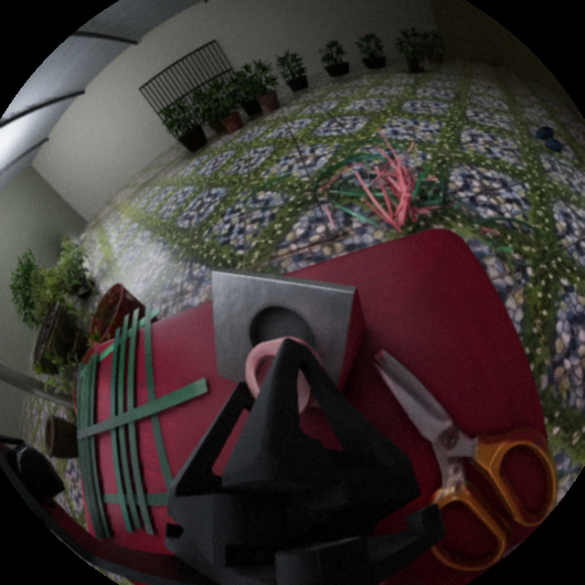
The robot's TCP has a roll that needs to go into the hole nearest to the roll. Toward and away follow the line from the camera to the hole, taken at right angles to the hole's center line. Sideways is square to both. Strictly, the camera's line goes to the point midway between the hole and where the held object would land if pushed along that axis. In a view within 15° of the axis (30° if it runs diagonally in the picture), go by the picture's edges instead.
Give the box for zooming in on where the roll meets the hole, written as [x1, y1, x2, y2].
[210, 300, 390, 480]
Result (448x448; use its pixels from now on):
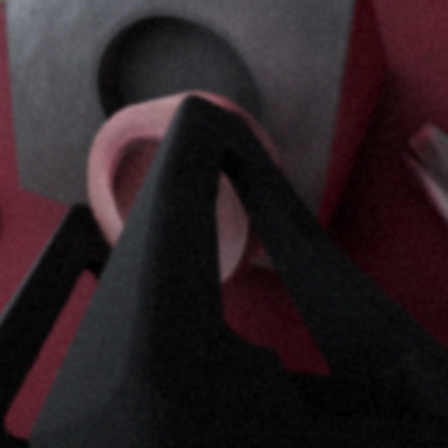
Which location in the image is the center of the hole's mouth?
[174, 100]
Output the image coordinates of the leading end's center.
[205, 181]
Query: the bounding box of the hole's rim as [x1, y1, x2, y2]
[97, 16, 260, 176]
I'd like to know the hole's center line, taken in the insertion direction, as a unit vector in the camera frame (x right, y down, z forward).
[0.35, -0.24, 0.90]
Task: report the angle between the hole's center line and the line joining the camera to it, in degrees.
35°
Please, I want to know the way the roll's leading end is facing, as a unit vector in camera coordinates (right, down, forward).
[0.56, 0.01, 0.83]
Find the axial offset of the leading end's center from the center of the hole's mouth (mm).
13.5 mm
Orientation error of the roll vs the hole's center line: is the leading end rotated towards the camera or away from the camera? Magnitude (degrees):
Away, 3°
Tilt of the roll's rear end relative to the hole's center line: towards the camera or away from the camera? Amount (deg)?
Towards, 3°
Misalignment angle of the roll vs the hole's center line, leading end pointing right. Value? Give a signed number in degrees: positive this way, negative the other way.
19
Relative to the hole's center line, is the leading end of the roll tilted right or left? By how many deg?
Right, 19°
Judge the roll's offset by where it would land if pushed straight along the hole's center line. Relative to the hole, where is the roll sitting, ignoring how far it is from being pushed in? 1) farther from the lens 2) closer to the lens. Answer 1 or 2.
1
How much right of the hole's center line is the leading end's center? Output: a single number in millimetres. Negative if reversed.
18.7
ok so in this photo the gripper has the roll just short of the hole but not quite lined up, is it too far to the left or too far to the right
too far to the right
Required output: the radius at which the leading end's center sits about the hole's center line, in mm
19.0 mm
